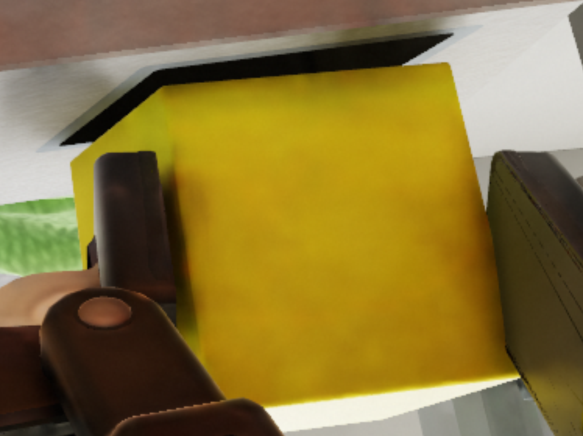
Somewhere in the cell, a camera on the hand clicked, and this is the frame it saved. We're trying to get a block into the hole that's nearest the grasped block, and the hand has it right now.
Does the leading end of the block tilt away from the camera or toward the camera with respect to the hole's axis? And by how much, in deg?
away, 3.6°

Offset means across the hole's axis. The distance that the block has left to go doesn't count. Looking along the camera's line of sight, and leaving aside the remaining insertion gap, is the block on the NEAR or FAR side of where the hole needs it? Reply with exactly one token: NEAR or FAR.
FAR

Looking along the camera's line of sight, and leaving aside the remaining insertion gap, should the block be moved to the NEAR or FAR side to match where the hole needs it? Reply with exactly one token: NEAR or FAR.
NEAR

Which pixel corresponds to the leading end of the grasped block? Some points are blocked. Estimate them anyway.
[250, 113]

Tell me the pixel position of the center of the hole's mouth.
[247, 92]

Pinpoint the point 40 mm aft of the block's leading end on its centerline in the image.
[307, 409]

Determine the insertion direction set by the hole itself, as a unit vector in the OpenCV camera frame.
[-0.17, -0.93, 0.33]

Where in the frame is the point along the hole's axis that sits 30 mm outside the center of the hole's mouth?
[295, 310]

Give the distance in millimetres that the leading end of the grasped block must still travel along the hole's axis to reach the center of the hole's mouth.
2.6 mm

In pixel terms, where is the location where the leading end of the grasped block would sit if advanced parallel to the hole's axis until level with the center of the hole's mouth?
[247, 95]

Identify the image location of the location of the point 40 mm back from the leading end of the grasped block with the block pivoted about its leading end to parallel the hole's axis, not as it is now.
[316, 410]
